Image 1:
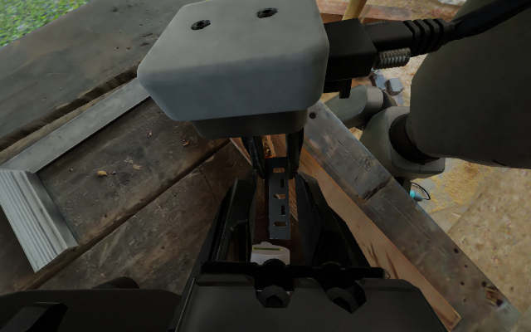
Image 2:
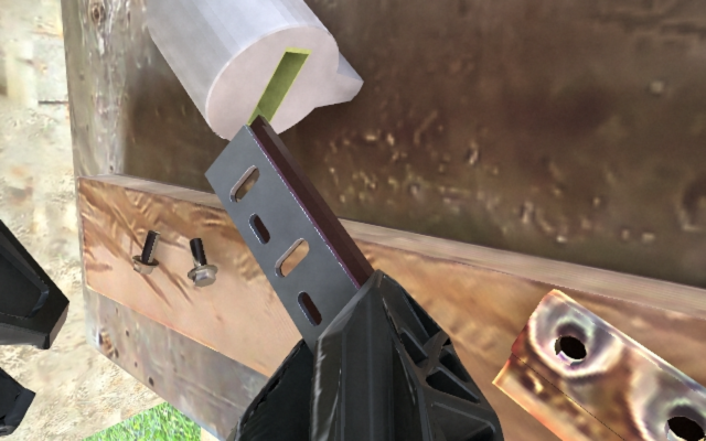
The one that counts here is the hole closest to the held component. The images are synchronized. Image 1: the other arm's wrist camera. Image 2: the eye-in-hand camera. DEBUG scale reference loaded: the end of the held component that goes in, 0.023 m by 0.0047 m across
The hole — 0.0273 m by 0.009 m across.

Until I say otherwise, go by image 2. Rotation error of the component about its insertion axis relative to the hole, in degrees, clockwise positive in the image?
+16
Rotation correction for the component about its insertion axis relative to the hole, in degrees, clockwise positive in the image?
-16
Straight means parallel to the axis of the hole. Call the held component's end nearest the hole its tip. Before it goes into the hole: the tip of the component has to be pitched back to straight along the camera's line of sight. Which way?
Toward the lens
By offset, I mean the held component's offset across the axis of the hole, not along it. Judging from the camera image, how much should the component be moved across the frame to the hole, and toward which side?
19 mm toward the right
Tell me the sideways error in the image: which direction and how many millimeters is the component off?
Left, 19 mm
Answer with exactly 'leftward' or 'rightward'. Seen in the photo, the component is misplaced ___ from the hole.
leftward
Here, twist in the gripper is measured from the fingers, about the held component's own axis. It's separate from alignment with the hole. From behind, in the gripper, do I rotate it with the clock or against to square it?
against
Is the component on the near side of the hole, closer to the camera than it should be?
Yes
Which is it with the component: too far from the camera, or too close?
Too close to the camera, 9 mm.
